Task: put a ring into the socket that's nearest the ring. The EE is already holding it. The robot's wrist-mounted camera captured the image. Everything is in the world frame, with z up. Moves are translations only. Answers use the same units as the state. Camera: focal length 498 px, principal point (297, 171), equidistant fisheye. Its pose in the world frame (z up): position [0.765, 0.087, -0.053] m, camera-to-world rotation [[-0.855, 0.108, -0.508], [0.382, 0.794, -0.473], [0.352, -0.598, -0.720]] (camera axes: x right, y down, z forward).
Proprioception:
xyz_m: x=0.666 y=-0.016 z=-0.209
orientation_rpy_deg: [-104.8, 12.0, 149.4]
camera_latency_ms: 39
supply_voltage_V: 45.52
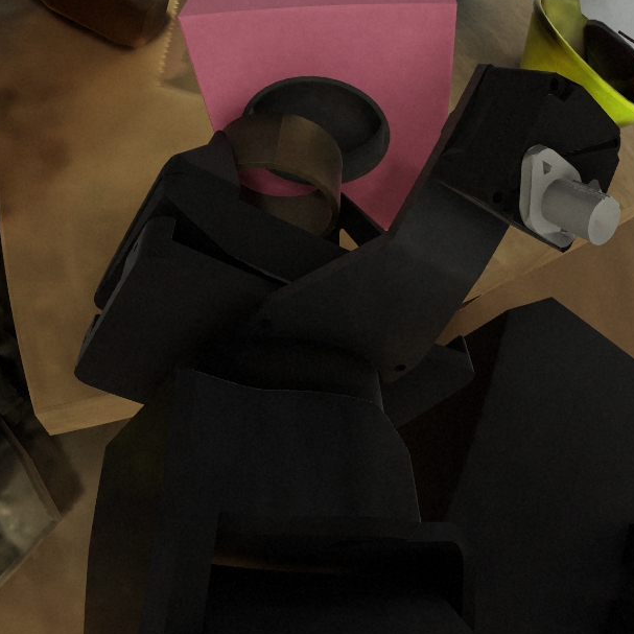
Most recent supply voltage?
45.52 V

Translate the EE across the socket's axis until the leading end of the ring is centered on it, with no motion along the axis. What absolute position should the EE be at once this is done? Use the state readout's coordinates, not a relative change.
x=0.657 y=-0.011 z=-0.192
